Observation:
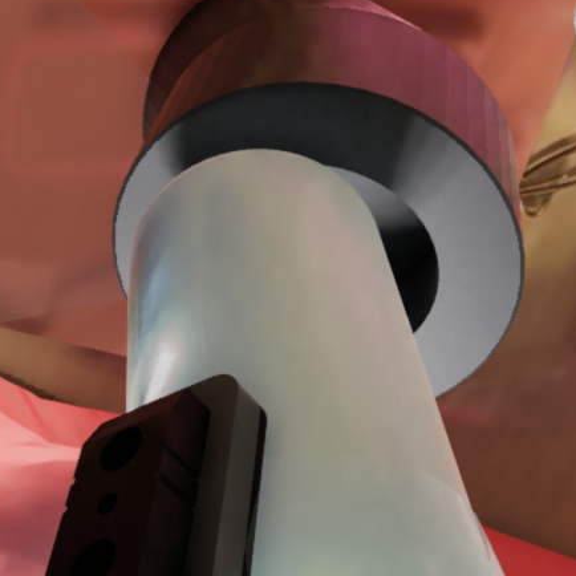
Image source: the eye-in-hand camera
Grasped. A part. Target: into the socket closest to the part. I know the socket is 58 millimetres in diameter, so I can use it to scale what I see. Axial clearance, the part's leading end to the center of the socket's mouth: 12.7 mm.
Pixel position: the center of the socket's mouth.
(312, 272)
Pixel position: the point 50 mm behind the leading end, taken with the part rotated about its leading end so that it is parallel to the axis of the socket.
(206, 417)
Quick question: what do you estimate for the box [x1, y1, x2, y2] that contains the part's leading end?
[133, 146, 372, 349]
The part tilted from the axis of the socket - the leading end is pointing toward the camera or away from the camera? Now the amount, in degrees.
away, 6°
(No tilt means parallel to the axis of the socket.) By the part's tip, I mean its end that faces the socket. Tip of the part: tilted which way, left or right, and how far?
14° to the left
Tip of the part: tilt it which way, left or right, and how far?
14° to the right
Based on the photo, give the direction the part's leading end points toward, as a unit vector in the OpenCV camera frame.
[-0.11, -0.53, 0.84]
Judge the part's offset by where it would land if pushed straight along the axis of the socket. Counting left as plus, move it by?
-14 mm
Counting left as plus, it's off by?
14 mm
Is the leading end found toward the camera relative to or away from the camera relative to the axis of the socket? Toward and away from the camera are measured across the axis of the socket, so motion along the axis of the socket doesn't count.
toward
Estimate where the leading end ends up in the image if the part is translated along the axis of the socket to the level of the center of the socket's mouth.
(263, 222)
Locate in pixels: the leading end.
(254, 254)
